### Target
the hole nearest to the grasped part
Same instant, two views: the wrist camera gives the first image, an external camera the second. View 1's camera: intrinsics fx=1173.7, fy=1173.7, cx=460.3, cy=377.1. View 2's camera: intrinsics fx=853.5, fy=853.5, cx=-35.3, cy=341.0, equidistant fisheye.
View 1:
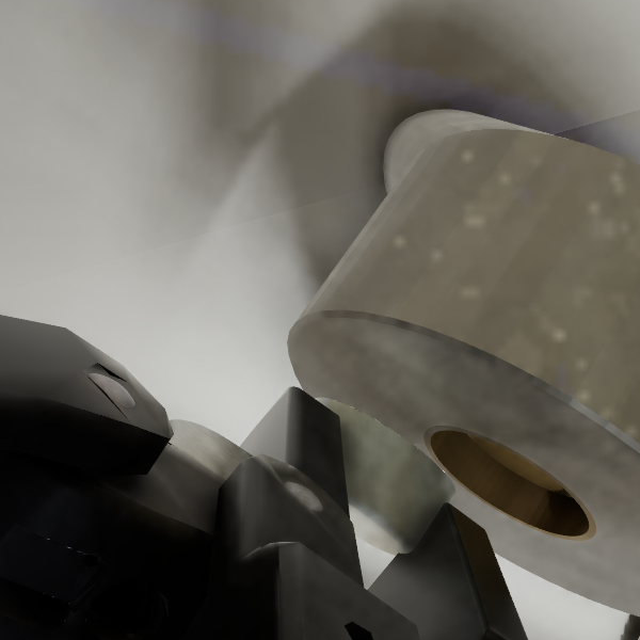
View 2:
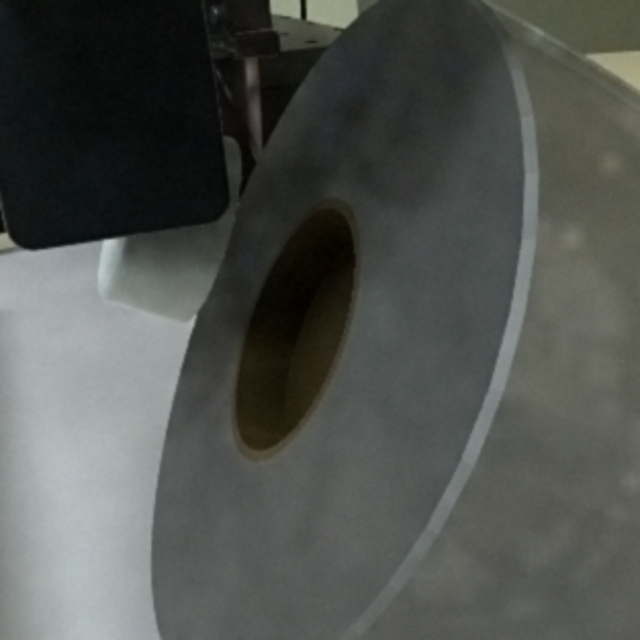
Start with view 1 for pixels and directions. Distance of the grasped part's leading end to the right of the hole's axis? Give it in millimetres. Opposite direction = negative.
-16.5
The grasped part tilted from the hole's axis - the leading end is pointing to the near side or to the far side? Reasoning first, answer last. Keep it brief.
If it were straight, the grasped part would be seen about 74° from end-on
It's seen about 77° from end-on
Its tail end leans 77 - 74 = 3° to the far side, so its leading end points to the near side
So: Near side
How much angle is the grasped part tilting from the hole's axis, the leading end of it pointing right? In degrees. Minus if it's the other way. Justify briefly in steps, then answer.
Leading end at (384, 447)
10 mm back along its center line: (340, 512)
If it were straight, that would be at (341, 512)
The difference has a component of 1.1 px left
At about 7.97 px/mm, that's 1.1 / 7.97 = 0.1 mm
Its tail end leans asin(0.1 / 10) = 1° that way, so its leading end points right
So: 1
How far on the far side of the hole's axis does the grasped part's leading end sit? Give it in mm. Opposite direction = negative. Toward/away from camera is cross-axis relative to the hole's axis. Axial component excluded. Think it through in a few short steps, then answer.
View 1: leading end at (384, 447), hole at (508, 484)
View 2: leading end at (206, 230), hole at (290, 327)
Let g be the gap along the axis, d the offset away from view 1's camera, and s the offset to the right in view 1
s ≈ -16.5 mm
In view 1 it looks 4.2 mm out along the axis: 0.95 g + 0.3 d + 0.02 s = 4.2
In view 2 it looks -7.3 mm across the axis (down is positive): 1.0 d = -7.3
Solving: g = 7.1 mm, d = -7.3 mm
So: -7.3
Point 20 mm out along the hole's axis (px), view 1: (432, 611)
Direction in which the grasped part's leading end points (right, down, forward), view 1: [0.53, -0.80, 0.30]
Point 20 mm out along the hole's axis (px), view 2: (98, 261)
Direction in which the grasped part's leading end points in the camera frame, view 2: [0.97, 0.25, -0.01]
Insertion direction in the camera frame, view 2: [0.95, 0.30, 0.01]
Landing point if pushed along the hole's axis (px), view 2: (261, 250)
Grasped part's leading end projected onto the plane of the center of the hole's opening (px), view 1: (412, 404)
